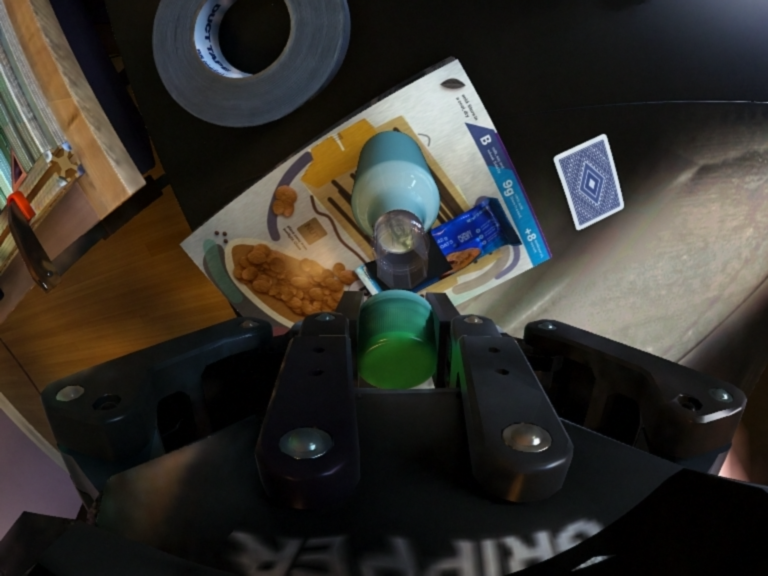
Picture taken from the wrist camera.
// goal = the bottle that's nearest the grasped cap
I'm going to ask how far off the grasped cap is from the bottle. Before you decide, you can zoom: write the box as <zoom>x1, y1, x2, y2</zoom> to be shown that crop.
<zoom>300, 220, 490, 410</zoom>
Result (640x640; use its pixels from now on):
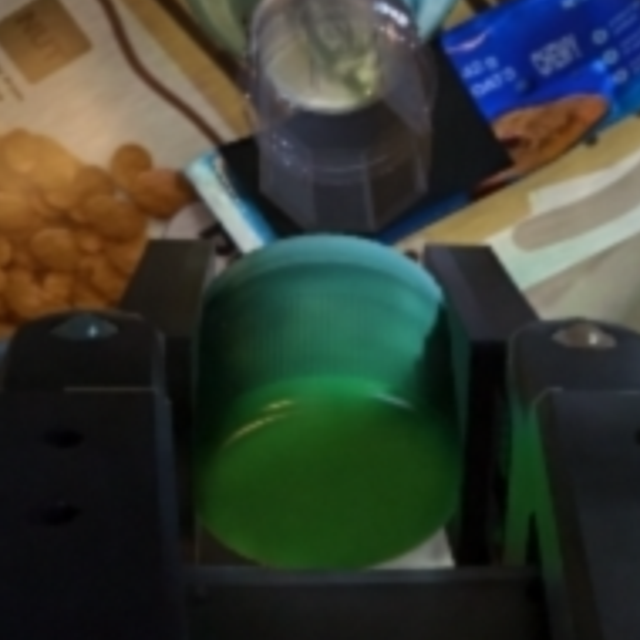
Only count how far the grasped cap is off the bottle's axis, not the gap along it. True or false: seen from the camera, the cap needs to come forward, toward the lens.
True
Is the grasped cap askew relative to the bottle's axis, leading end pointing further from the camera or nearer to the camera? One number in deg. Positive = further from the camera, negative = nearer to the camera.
-2.5
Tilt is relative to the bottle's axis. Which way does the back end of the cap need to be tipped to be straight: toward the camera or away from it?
The back end needs to be tipped toward the camera.
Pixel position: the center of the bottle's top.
(345, 161)
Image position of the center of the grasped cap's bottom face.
(322, 336)
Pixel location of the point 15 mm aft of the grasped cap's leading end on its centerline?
(325, 448)
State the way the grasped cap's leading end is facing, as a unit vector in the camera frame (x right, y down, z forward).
[0.00, -0.60, 0.80]
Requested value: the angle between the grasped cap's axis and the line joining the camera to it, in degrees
41.6°
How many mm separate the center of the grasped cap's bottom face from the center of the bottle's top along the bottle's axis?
26.2 mm
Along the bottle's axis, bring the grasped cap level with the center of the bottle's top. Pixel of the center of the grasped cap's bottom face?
(315, 192)
